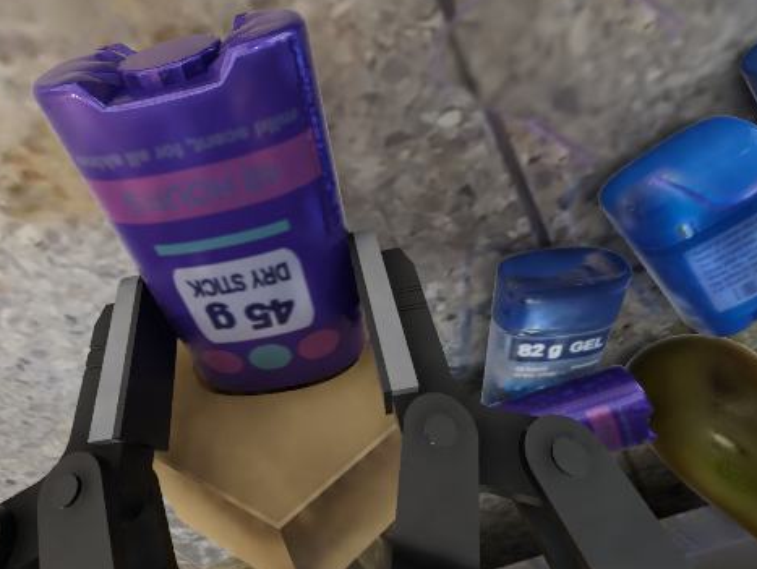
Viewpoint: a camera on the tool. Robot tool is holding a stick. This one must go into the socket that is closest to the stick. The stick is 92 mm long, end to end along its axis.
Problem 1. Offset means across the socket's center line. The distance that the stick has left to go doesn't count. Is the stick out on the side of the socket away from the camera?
No
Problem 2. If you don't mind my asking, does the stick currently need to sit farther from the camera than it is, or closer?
farther
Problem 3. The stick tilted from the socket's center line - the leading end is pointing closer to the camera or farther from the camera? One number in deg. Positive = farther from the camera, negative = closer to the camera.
+5
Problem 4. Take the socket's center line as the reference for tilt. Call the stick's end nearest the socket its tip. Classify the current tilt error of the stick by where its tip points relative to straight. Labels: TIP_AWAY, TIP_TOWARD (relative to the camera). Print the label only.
TIP_AWAY
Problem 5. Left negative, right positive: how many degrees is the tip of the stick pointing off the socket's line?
4°
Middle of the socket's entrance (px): (276, 349)
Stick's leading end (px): (281, 342)
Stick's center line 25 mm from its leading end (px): (261, 289)
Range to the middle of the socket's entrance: 13.8 cm
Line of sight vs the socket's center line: 40°
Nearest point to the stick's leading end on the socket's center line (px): (274, 341)
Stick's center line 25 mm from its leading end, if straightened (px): (265, 282)
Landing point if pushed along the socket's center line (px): (284, 351)
